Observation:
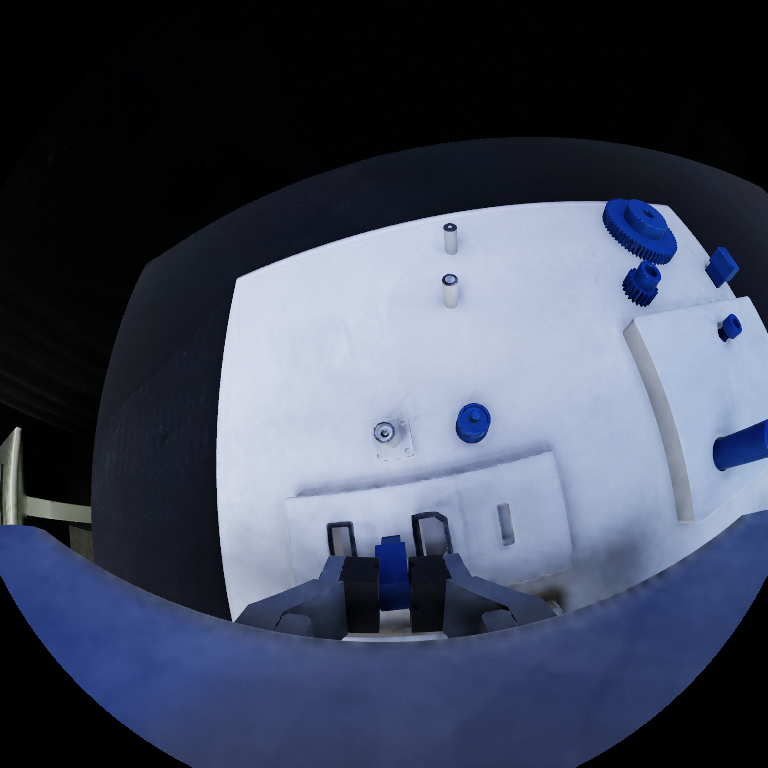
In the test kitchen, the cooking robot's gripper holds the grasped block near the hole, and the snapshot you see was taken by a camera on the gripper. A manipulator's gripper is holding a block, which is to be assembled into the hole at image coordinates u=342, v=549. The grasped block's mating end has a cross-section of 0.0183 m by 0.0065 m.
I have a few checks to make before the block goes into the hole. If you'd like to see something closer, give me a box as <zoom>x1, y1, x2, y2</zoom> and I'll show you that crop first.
<zoom>250, 420, 510, 680</zoom>
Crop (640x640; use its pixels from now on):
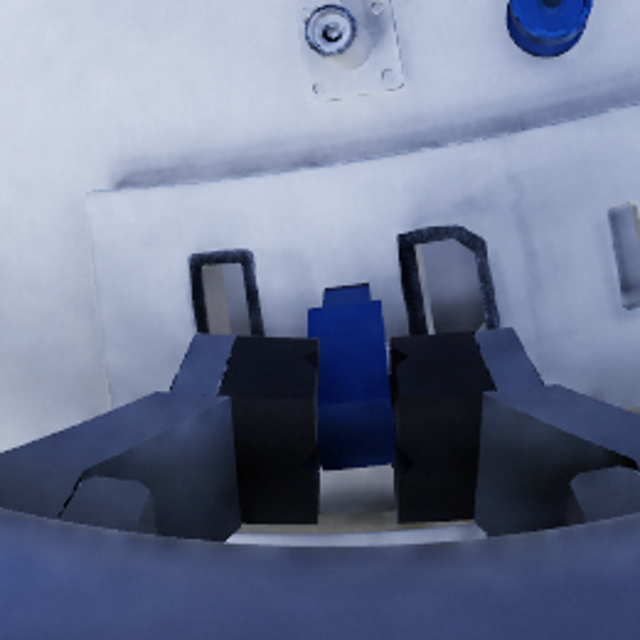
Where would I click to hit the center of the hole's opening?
[227, 319]
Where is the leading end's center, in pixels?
[355, 340]
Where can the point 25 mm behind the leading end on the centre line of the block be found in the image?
[356, 429]
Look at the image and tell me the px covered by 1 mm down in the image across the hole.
5.6
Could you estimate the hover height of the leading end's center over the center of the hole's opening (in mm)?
11 mm
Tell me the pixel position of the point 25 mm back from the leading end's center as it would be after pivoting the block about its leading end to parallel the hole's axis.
[314, 383]
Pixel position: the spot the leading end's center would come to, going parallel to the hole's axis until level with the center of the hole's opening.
[367, 326]
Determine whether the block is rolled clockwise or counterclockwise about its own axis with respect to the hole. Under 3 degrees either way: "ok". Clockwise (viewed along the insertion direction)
ok
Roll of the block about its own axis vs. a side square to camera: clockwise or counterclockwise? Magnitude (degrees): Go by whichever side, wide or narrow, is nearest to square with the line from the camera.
counterclockwise, 7 degrees
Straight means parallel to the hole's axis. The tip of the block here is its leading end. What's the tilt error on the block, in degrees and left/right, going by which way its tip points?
11° left
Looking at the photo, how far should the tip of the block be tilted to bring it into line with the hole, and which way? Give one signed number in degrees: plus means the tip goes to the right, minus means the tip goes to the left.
11°
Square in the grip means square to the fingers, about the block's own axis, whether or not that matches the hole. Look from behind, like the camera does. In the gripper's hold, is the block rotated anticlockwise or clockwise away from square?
It's rotated anticlockwise by 7 degrees.
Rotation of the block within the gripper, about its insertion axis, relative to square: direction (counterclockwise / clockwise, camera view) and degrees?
counterclockwise, 7°
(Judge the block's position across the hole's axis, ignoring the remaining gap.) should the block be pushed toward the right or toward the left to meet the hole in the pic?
toward the left
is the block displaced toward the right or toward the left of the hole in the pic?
toward the right
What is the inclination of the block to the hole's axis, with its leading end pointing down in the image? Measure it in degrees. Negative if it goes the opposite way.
-14
